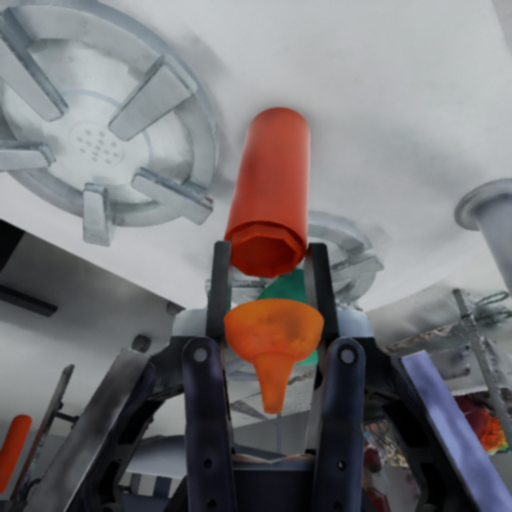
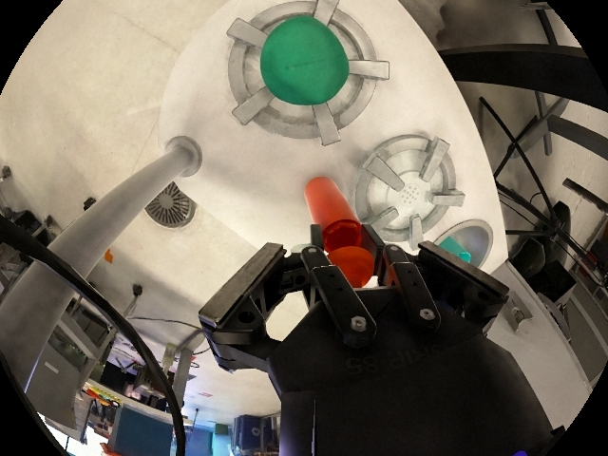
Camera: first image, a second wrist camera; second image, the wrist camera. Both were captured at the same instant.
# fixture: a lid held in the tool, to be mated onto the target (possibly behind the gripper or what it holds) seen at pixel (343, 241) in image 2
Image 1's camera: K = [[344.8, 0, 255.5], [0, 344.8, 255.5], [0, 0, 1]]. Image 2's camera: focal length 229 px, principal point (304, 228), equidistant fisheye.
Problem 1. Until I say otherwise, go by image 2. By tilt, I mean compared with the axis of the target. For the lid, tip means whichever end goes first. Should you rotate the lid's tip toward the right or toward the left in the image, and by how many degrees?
Toward the left, 3°

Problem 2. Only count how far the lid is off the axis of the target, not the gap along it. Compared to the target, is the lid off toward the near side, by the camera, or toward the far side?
Toward the near side, 2.6 mm.

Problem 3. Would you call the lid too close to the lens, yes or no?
Yes
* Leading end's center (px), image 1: (272, 324)
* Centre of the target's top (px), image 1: (264, 257)
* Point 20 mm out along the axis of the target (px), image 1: (263, 300)
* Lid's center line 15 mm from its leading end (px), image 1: (274, 365)
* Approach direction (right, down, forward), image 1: [0.04, -0.78, 0.63]
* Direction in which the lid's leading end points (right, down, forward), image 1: [-0.01, -0.77, 0.63]
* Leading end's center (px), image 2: (346, 267)
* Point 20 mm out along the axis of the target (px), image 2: (349, 259)
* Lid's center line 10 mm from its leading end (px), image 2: (349, 278)
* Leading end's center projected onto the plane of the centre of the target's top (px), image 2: (338, 240)
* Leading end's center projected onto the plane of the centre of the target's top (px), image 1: (273, 260)

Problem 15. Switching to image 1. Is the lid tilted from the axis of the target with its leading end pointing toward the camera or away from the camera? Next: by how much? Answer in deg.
0°
